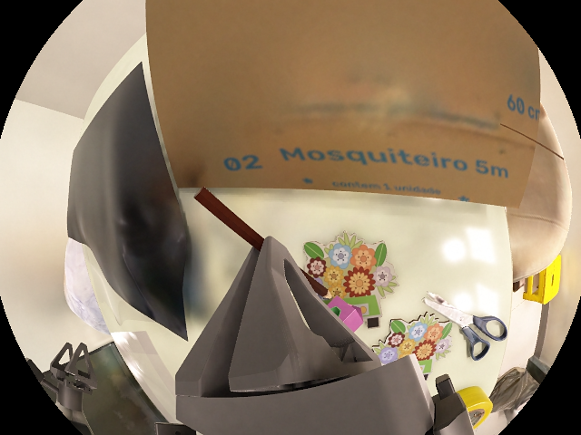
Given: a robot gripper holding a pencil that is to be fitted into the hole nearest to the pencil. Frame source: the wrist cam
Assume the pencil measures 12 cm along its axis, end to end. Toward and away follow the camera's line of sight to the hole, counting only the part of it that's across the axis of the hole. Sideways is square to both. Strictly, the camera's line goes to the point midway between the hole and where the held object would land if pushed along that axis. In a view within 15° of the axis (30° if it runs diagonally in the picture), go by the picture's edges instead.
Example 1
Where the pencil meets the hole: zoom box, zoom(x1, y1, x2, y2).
zoom(280, 250, 380, 350)
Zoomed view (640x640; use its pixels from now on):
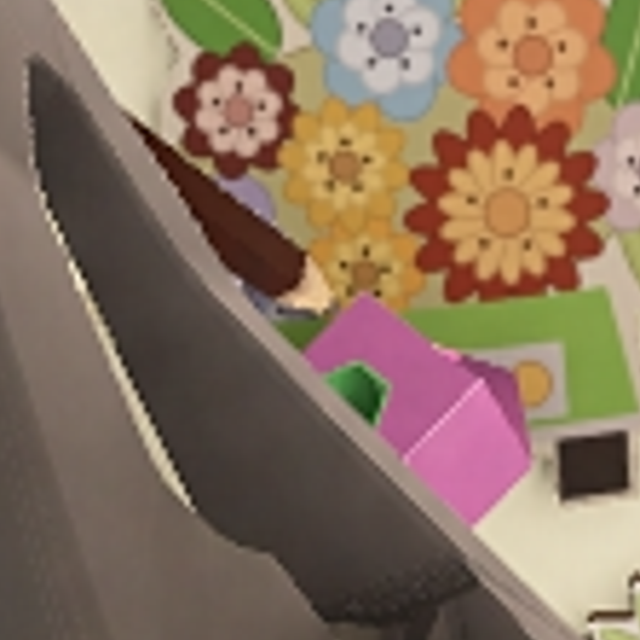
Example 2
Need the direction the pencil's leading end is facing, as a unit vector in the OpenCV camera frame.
[0.60, 0.61, 0.52]
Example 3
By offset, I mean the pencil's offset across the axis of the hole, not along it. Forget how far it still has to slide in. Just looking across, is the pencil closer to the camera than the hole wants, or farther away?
closer
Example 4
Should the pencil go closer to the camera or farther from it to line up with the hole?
Farther
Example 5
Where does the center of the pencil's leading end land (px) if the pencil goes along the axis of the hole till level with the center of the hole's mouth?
[396, 390]
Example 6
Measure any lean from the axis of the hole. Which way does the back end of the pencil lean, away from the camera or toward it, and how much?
Toward the camera, 2 degrees.
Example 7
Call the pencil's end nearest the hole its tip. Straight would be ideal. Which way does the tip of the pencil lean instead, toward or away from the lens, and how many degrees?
Away from the lens, 2°
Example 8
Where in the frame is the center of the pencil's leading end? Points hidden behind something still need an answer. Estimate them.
[340, 312]
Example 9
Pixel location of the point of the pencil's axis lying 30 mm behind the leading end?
[205, 214]
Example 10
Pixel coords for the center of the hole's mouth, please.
[344, 404]
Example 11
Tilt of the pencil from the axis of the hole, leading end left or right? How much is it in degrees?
right, 10 degrees
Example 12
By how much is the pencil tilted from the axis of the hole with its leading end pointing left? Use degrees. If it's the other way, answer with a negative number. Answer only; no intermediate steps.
-10
